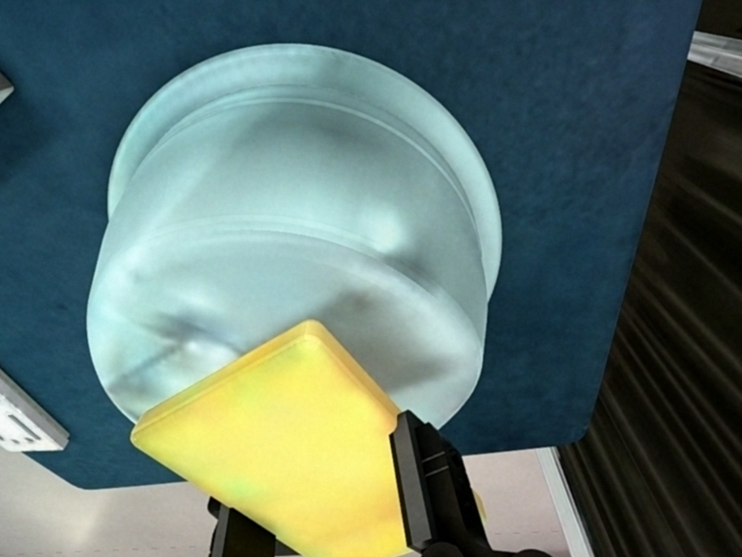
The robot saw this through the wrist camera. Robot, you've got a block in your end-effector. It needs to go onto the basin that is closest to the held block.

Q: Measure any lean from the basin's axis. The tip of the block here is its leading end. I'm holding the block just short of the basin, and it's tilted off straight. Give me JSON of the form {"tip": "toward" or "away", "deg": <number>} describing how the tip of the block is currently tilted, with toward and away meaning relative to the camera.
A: {"tip": "away", "deg": 9}
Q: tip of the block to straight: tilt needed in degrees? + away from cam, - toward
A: -9°
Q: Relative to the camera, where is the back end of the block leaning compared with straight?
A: Toward the camera
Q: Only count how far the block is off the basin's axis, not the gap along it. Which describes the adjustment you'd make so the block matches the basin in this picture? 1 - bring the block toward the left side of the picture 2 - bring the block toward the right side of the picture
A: 1
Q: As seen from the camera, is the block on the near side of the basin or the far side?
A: near
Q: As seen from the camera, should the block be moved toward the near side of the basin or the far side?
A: far
